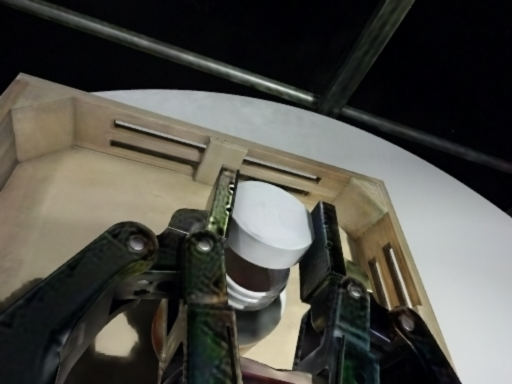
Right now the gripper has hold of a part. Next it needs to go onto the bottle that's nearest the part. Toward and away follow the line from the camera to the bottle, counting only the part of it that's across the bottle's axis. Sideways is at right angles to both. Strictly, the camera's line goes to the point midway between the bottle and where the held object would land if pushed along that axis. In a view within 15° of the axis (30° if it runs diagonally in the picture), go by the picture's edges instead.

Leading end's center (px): [261, 231]
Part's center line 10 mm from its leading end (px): [271, 214]
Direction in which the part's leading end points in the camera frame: [-0.38, 0.76, 0.54]
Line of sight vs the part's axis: 52 degrees
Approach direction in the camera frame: [-0.38, 0.62, 0.69]
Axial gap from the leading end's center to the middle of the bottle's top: 1.11 cm
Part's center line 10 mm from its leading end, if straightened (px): [271, 217]
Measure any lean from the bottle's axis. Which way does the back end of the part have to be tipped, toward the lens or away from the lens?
Toward the lens
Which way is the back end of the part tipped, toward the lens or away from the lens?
Away from the lens
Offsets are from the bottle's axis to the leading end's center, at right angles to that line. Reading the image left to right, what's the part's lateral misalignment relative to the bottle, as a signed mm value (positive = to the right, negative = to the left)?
-4.0 mm
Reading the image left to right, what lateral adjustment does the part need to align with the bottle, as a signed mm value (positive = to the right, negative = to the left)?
+4.0 mm
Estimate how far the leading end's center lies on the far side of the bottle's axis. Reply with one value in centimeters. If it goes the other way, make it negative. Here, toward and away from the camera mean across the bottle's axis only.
0.45
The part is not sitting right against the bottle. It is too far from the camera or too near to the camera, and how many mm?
Too far from the camera, by 4.5 mm.
